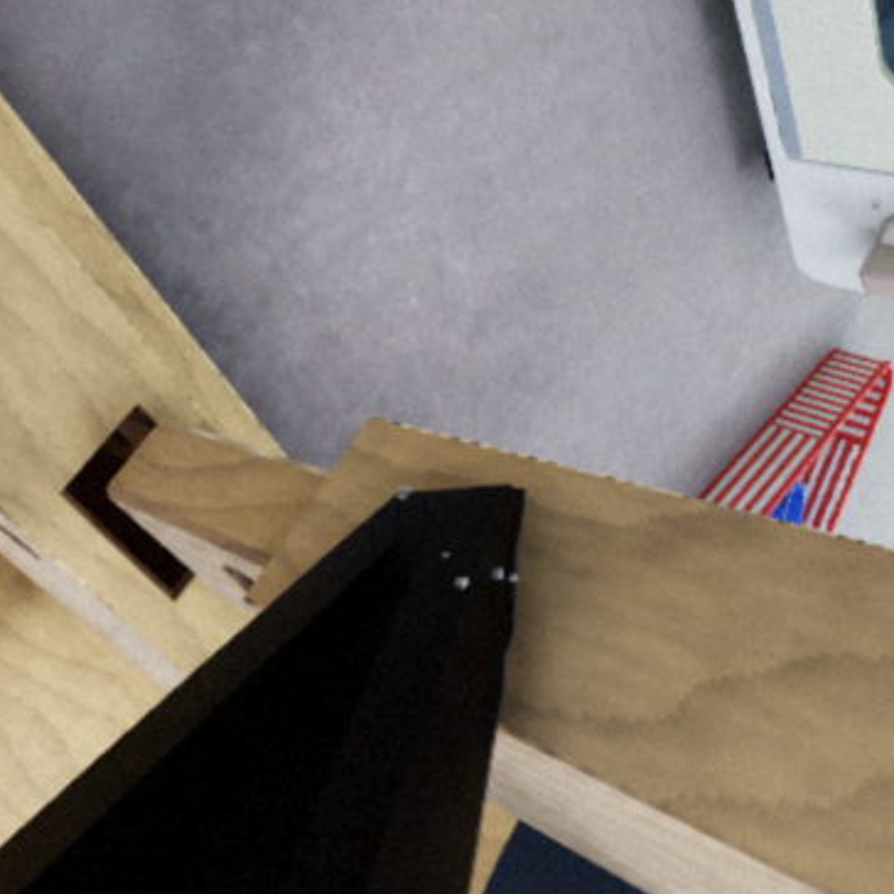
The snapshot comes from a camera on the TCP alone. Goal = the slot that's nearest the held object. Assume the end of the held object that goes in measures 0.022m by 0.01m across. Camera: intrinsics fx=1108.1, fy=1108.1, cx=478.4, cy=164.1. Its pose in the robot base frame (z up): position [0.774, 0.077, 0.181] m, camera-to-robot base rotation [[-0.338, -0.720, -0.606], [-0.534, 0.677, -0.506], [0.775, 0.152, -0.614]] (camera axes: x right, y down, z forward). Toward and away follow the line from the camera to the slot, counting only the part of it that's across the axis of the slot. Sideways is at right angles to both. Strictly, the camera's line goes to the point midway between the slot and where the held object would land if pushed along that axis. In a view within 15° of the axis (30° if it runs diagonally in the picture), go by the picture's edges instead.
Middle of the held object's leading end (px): (192, 508)
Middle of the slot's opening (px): (156, 506)
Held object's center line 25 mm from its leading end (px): (328, 566)
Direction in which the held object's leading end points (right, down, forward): [-0.70, 0.00, 0.71]
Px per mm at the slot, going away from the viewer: 6.4
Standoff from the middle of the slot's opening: 5.2 mm
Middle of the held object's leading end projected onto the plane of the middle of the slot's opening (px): (165, 493)
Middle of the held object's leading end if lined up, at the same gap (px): (184, 522)
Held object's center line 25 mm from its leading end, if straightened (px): (349, 595)
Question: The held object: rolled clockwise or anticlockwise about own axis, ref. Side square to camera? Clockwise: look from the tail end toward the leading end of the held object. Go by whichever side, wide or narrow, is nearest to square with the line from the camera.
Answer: Clockwise
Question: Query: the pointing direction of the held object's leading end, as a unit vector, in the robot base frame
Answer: [-0.19, 0.02, -0.98]
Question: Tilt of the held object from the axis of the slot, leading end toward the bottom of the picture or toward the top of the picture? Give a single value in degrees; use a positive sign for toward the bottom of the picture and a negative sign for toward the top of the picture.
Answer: 3
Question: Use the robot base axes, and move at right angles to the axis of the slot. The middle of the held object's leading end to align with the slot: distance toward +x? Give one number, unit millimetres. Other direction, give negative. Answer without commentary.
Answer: -0.3
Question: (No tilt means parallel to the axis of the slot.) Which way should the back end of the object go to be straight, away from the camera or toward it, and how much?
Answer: Away from the camera, 11 degrees.
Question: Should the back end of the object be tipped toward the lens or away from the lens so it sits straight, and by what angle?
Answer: Away from the lens, 11°
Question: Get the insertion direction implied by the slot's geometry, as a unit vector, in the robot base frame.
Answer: [0.00, 0.00, -1.00]
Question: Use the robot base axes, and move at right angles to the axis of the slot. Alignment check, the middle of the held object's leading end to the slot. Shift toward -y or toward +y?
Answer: +y
